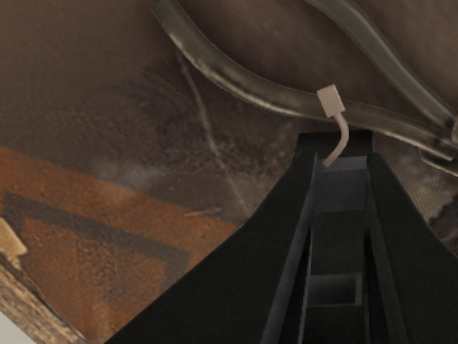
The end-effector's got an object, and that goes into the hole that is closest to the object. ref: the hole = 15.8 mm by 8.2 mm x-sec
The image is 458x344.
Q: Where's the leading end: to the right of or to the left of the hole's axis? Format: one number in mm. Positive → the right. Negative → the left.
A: 6

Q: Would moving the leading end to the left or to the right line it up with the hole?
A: left

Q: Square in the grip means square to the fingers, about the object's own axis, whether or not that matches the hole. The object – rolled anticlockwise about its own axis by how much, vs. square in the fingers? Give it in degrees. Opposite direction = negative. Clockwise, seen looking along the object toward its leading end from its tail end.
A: 10

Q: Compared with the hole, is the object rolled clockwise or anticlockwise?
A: anticlockwise

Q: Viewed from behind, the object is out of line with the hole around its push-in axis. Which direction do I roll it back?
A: Clockwise
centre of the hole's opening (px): (321, 289)
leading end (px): (339, 204)
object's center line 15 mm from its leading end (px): (340, 143)
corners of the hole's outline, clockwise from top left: (289, 276), (356, 273), (355, 303), (283, 305)
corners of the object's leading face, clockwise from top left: (310, 200), (365, 195), (369, 209), (312, 214)
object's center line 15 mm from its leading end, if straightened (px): (332, 144)
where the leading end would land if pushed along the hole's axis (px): (347, 281)
